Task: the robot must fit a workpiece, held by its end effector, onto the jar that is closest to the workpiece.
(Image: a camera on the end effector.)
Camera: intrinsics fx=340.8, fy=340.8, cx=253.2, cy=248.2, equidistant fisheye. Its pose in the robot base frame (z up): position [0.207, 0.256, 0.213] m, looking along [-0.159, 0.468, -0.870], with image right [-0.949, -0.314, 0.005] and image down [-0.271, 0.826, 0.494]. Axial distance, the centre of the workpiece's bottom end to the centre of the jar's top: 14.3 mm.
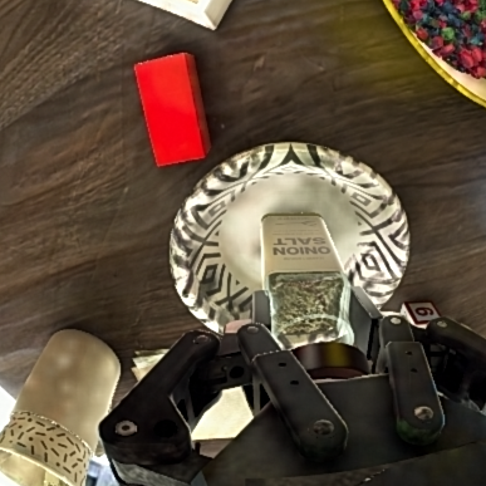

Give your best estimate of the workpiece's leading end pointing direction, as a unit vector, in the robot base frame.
[0.01, -0.08, -1.00]
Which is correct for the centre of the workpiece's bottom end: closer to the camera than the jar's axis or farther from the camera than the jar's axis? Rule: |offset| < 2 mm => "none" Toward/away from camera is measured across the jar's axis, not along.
Farther
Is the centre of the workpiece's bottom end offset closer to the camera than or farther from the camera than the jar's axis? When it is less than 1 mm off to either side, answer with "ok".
Farther
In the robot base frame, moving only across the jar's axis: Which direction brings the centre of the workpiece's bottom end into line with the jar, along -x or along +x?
+x
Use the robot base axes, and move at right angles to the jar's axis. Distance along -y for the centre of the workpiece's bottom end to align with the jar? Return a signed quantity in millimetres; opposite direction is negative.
2.6
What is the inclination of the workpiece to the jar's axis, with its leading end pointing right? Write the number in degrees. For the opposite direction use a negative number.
2
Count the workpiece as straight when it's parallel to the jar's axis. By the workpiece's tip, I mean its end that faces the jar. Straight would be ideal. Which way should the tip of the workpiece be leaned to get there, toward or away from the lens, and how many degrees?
Away from the lens, 4°
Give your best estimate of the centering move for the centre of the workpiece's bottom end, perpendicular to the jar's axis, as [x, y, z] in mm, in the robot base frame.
[1.7, -2.6, 0.0]
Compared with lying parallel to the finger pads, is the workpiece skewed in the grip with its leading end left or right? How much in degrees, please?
Can't tell exactly from this view: probably between 23° left and 25° right. A closer look or another angle would help.
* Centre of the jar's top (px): (312, 346)
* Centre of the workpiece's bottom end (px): (317, 374)
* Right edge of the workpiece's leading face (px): (368, 364)
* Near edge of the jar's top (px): (306, 314)
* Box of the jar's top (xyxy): [270, 314, 354, 372]
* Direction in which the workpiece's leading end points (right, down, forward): [0.01, -0.56, 0.83]
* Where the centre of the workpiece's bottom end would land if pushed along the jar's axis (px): (313, 350)
